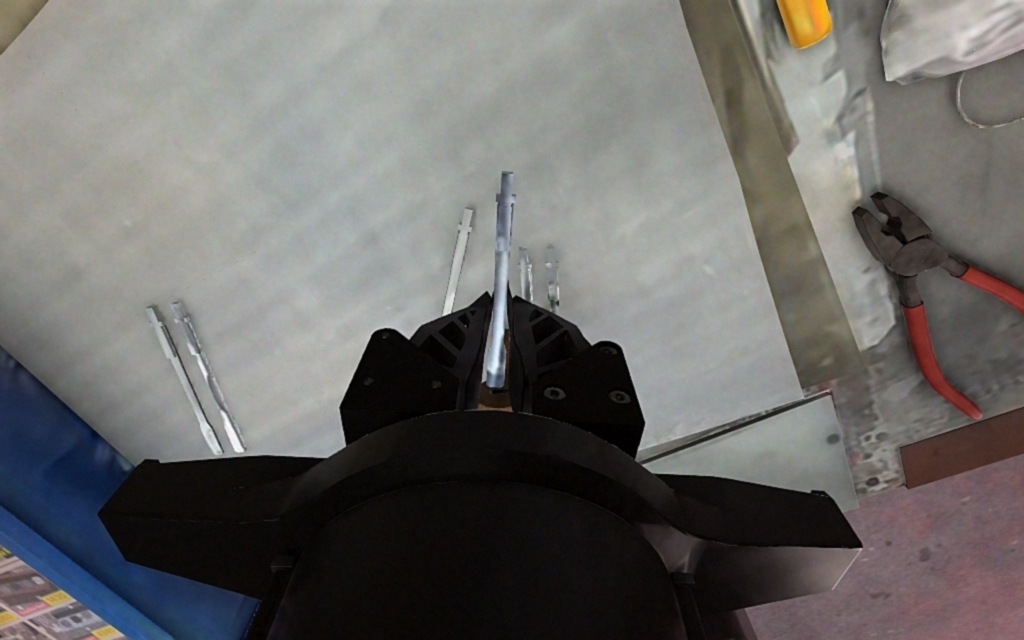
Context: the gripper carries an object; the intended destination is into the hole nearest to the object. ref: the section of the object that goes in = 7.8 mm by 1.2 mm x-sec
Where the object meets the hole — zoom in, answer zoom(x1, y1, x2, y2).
zoom(460, 310, 560, 410)
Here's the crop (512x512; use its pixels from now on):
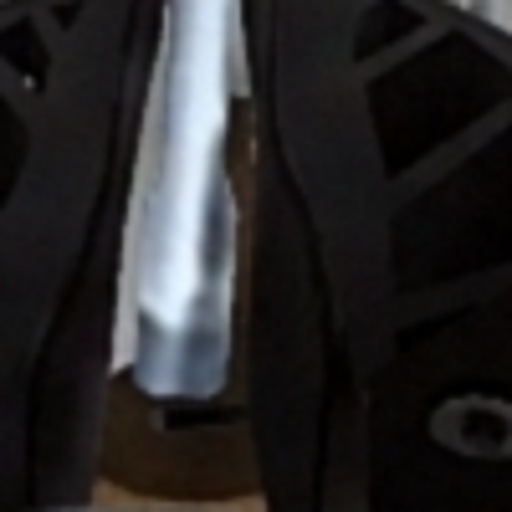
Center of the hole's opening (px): [215, 416]
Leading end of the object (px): [179, 394]
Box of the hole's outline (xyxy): [160, 402, 270, 429]
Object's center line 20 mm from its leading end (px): [190, 202]
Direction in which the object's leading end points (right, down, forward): [-0.06, 0.85, 0.53]
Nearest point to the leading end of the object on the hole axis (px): [212, 389]
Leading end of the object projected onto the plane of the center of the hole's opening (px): [182, 420]

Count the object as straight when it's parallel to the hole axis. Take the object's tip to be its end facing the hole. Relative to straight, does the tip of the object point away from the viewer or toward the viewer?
away

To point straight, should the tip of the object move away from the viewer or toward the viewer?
toward

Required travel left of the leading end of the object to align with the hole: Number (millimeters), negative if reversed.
-2.8

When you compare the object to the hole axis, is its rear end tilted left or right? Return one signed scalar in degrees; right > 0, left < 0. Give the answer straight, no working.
8

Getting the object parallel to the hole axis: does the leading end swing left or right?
Right
